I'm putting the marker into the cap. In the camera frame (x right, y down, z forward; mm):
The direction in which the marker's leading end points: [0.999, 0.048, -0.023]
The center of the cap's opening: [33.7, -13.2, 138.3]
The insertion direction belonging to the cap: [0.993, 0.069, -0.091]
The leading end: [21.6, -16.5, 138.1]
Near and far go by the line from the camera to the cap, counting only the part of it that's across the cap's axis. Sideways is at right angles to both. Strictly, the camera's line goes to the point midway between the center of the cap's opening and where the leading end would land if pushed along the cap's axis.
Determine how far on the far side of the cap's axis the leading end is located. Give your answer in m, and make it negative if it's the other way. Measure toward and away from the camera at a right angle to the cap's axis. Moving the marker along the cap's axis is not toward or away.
-0.0010
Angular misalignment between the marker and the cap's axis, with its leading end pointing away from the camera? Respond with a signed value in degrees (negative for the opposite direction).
4
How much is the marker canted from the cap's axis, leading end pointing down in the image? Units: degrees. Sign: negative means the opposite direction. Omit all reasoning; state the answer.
-1
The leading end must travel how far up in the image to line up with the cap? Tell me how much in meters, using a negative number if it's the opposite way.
-0.0025
